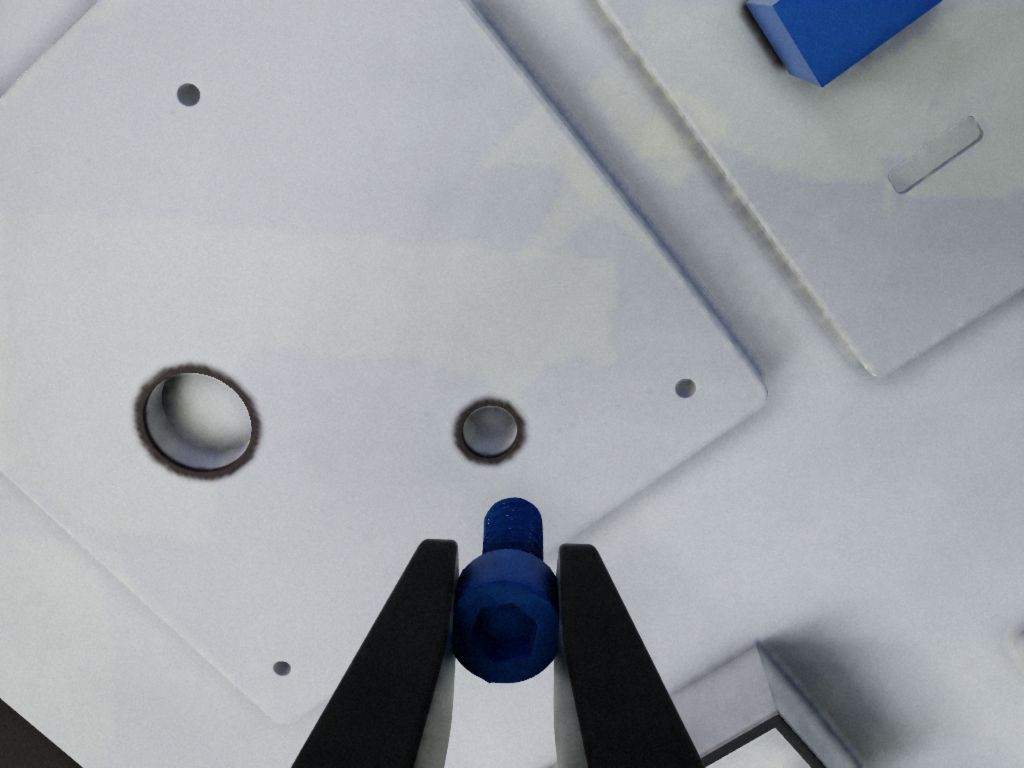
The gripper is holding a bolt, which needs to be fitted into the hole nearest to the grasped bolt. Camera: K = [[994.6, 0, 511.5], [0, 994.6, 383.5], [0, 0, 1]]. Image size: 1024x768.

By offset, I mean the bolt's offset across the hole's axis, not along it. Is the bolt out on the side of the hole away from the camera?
No
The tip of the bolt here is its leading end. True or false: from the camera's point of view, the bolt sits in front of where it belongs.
True
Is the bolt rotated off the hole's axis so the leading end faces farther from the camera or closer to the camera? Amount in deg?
5 degrees farther
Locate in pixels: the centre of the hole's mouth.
[489, 432]
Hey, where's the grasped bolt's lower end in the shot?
[513, 522]
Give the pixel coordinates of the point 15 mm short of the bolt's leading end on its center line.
[509, 575]
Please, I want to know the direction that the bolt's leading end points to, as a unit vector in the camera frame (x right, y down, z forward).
[0.03, -0.29, 0.96]
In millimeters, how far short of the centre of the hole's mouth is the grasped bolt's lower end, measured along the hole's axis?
33.4 mm
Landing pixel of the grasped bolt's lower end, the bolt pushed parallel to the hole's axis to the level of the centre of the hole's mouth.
[521, 420]
